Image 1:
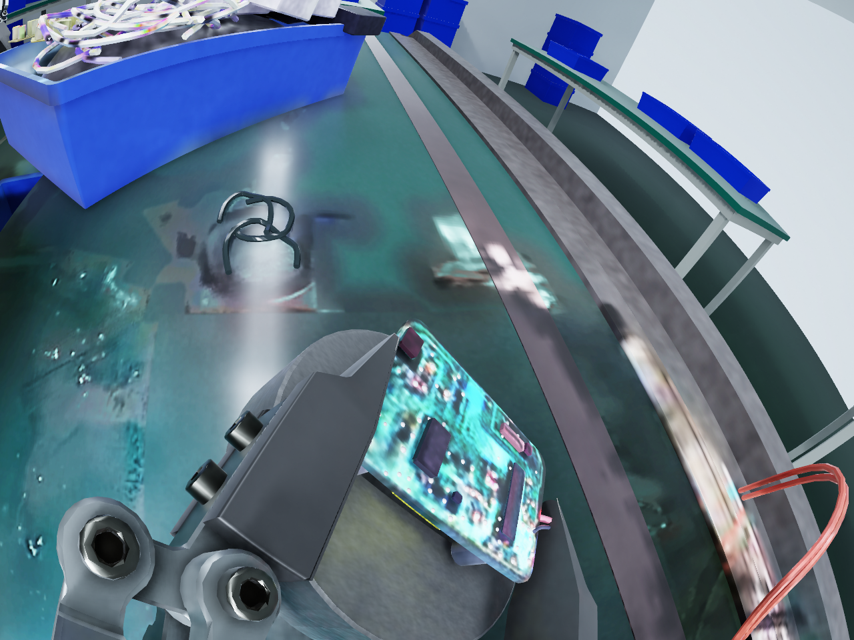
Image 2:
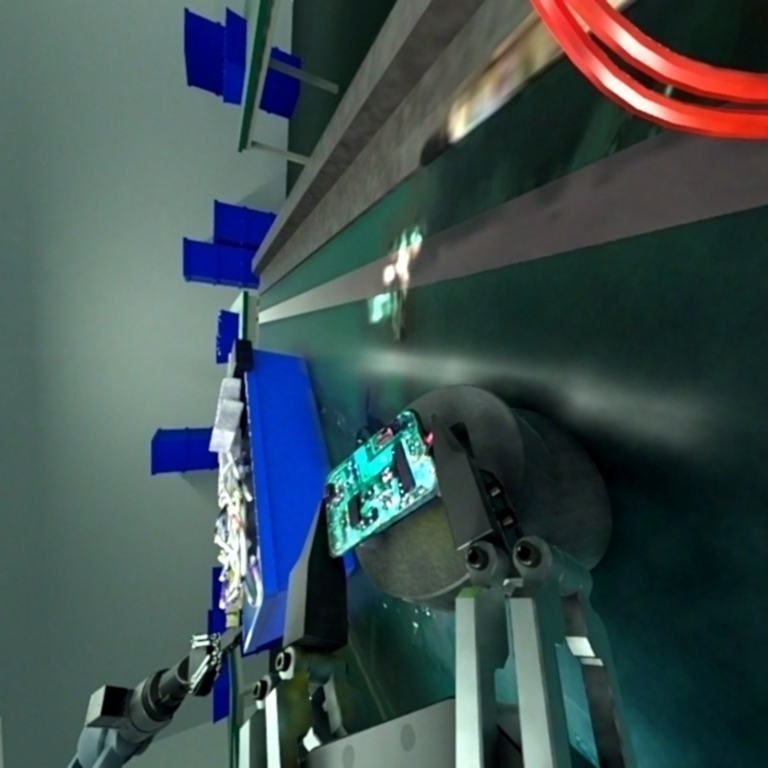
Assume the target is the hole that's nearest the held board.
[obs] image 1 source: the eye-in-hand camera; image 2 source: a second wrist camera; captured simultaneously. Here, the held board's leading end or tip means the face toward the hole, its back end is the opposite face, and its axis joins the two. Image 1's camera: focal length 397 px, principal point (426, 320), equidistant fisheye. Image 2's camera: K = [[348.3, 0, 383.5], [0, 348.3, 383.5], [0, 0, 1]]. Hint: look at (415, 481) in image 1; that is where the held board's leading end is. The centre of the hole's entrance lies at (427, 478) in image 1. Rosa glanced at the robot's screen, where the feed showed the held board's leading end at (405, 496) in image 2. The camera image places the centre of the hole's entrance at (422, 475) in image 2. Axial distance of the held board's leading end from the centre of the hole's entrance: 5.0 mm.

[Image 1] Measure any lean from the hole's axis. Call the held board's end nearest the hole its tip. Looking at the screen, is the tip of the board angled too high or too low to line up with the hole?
Too high
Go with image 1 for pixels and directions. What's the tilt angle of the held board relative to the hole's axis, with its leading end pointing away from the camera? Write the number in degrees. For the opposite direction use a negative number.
5
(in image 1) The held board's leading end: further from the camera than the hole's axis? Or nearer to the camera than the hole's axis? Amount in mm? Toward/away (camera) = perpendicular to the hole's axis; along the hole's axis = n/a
nearer, 12.2 mm
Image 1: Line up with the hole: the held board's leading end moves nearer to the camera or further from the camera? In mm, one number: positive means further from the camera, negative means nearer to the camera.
12.2
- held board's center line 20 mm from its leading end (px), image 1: (474, 464)
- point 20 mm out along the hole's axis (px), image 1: (482, 455)
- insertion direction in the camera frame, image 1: [-0.74, 0.52, 0.44]
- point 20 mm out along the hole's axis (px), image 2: (393, 458)
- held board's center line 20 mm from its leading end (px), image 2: (375, 483)
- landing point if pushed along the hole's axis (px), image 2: (412, 500)
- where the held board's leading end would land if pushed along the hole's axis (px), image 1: (401, 486)
